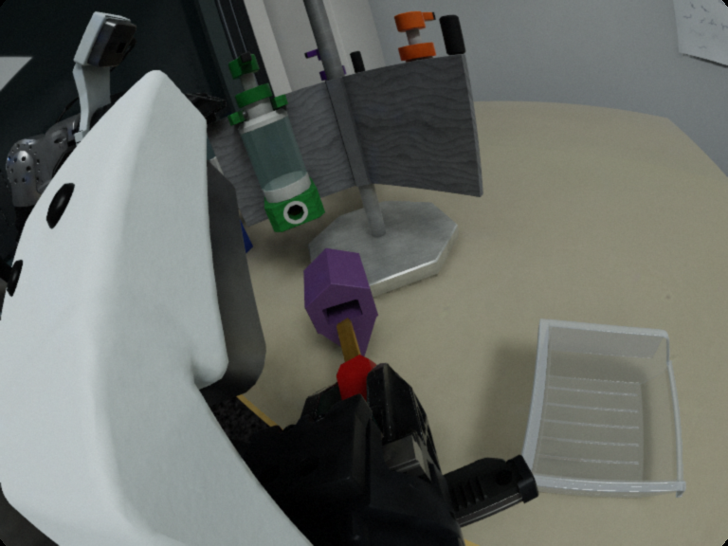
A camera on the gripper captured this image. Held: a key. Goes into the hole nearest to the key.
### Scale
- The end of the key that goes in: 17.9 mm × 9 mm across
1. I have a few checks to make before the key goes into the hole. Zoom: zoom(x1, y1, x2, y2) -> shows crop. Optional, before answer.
zoom(230, 220, 410, 400)
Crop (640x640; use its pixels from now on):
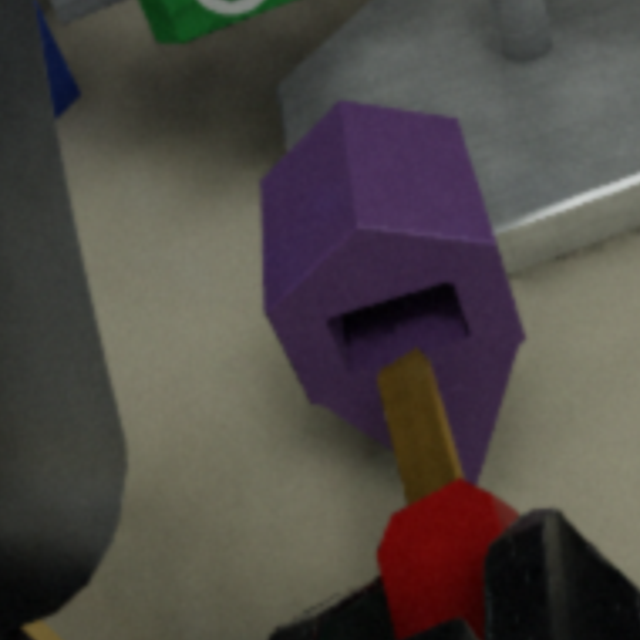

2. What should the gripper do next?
Swing the key's tail end 3° to the left and 7° nearer to the camera, pivoting on its leading end. Twist it 19° clockwise, as seen from its tail end. Move the key 0.007 m further from the camera. Then guide it straight in.

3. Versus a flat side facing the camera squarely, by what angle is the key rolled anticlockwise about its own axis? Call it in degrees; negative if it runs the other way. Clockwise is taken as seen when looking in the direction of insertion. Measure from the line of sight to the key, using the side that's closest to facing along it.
25

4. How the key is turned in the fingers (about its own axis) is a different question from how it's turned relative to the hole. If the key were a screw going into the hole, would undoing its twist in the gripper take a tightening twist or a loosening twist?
It would take a tightening twist of 8 degrees.
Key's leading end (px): (400, 360)
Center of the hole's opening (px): (399, 328)
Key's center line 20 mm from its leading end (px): (426, 459)
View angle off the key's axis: 51°
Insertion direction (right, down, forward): [-0.17, -0.56, 0.81]
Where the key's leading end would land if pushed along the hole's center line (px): (390, 301)
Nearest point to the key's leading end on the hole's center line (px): (410, 388)
